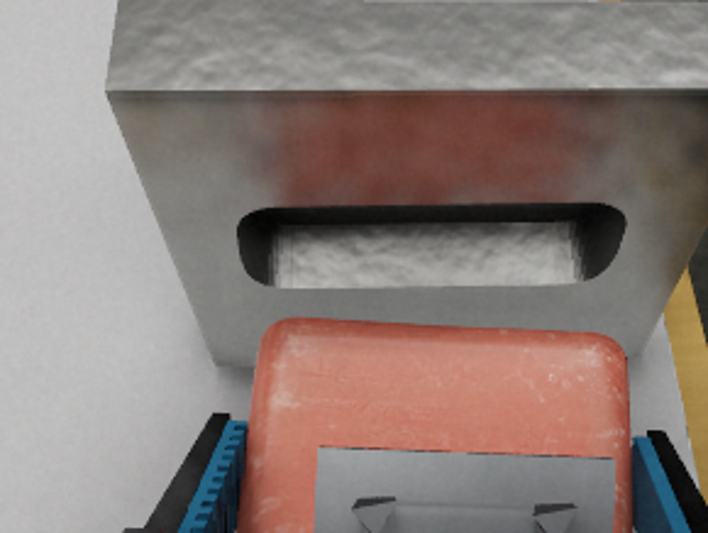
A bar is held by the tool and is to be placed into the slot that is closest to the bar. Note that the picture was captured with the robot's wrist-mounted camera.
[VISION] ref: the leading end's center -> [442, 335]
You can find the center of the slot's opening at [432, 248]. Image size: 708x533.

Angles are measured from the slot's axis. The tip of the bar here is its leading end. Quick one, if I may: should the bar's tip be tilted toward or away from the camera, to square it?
Away
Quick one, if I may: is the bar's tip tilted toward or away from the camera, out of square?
Toward
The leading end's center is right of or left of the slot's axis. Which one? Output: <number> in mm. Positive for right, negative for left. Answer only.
1
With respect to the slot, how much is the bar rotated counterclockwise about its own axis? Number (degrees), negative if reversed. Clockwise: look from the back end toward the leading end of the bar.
0
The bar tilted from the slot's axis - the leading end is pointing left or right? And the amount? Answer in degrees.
Right, 5 degrees
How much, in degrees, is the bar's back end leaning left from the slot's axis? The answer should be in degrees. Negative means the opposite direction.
5
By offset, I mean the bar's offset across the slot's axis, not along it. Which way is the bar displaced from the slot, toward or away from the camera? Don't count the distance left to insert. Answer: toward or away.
away
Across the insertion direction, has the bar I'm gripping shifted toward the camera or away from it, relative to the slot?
It has shifted away from the camera.
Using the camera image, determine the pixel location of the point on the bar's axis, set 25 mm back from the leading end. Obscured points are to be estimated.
[437, 446]
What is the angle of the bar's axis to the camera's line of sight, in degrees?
68 degrees
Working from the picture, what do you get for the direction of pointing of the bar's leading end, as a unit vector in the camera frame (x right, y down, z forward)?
[0.03, -0.92, 0.38]
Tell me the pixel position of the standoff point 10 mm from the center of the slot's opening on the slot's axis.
[433, 289]
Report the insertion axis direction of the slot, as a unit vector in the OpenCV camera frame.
[-0.05, -0.89, 0.46]
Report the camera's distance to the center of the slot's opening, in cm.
20.9 cm
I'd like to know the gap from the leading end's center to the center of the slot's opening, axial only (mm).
15 mm
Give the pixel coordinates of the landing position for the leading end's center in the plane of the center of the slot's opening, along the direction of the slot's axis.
[439, 277]
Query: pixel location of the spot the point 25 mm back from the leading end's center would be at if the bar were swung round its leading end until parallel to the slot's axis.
[448, 443]
